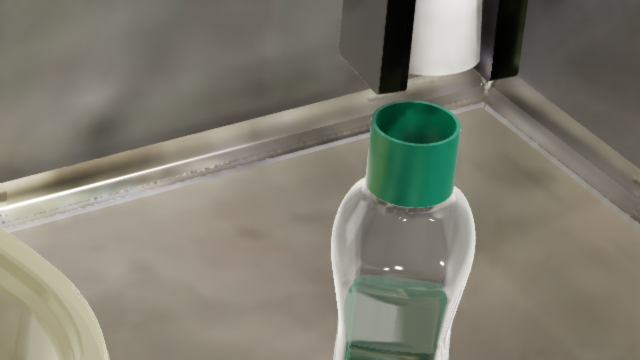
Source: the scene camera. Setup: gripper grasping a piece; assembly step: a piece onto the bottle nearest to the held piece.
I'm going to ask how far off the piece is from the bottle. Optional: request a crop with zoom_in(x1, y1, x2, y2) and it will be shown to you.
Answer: zoom_in(310, 0, 550, 240)
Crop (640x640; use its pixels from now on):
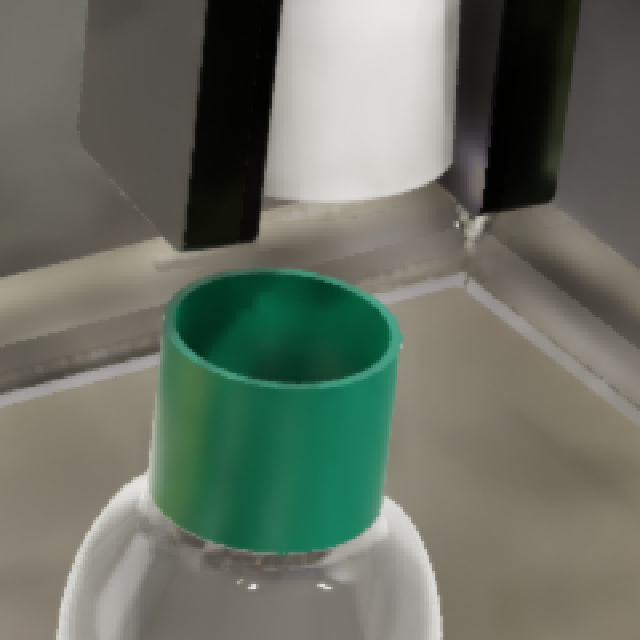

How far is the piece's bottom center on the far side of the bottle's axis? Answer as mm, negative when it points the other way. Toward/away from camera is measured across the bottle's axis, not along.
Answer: -3

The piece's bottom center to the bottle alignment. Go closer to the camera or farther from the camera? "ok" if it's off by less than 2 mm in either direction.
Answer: farther

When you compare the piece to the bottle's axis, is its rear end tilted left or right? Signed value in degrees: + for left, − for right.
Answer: 4

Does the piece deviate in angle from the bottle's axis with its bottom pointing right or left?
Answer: right

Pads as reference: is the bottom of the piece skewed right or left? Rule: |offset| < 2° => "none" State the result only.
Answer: none

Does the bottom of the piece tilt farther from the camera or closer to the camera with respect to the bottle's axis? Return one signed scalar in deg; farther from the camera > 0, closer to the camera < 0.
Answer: -6

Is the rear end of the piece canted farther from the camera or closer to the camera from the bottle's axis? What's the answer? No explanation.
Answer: farther

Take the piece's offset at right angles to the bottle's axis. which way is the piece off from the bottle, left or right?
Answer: right

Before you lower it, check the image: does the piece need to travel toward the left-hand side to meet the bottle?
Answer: Yes
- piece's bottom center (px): [315, 149]
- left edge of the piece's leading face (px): [176, 143]
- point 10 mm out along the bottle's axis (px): [293, 224]
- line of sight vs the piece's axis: 68°
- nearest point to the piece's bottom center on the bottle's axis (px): [303, 130]
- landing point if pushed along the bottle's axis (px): [294, 347]
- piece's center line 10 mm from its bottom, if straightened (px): [327, 42]
